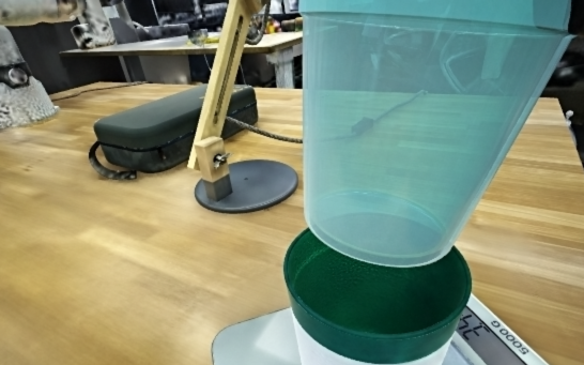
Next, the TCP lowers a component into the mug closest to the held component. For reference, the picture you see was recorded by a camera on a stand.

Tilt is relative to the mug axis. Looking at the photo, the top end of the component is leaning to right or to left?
right

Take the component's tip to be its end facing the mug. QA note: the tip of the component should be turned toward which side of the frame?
Right

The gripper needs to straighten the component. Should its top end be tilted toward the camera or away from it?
toward
